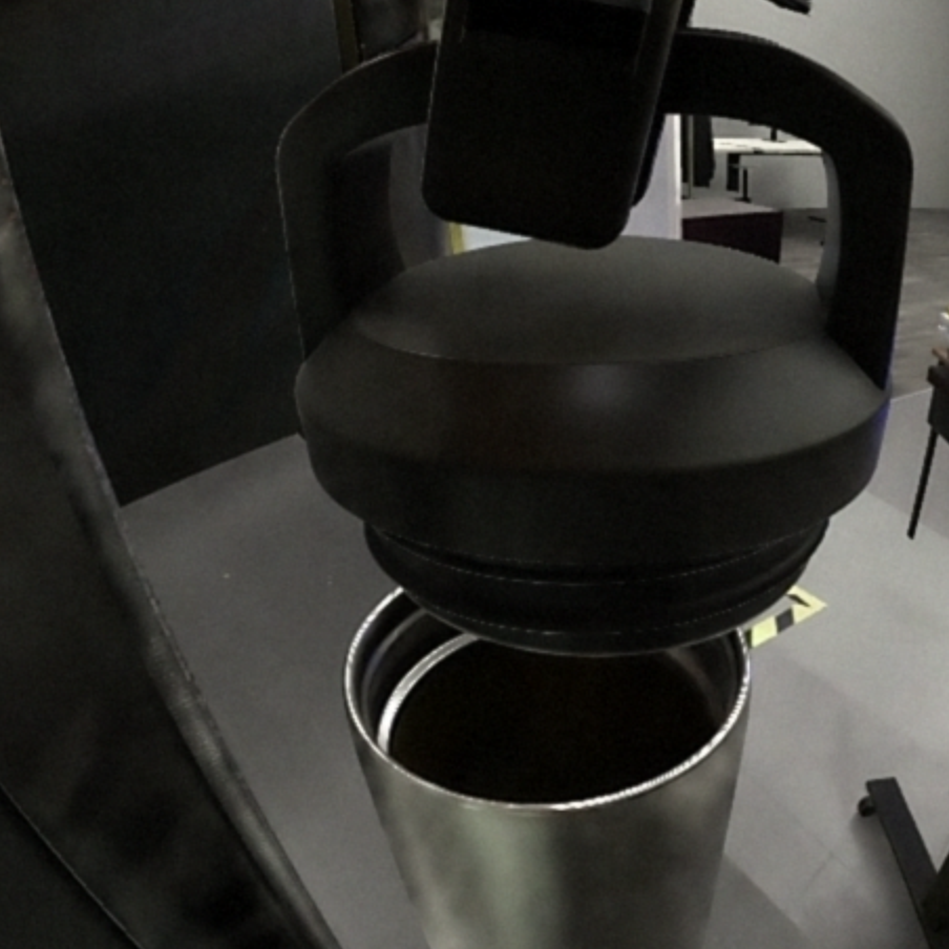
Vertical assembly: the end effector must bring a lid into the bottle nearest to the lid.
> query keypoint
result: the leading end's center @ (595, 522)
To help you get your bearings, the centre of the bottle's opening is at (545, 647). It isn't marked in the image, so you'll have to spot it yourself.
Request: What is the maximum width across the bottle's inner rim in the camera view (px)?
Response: 391
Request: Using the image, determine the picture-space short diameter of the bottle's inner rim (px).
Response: 261
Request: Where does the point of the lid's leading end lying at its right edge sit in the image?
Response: (799, 520)
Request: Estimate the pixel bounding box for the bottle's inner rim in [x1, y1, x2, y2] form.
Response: [351, 540, 740, 802]
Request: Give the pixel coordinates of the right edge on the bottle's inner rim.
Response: (740, 639)
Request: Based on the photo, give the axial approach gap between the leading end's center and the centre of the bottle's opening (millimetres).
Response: 30.3
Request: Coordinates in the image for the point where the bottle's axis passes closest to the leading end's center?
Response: (533, 500)
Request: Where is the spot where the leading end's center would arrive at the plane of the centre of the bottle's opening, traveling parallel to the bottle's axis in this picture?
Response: (598, 672)
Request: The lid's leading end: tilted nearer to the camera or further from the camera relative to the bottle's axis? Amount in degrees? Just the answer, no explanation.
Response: 1.0° further
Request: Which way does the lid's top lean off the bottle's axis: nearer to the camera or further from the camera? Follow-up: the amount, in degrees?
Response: 1.0° nearer
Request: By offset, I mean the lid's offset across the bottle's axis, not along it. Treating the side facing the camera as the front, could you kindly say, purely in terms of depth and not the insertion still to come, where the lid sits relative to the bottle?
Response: In front of it
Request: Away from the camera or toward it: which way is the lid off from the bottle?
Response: toward
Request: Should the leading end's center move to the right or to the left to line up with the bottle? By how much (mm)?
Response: 9.1 mm left
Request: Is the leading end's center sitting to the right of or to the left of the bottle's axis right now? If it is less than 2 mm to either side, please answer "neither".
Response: right
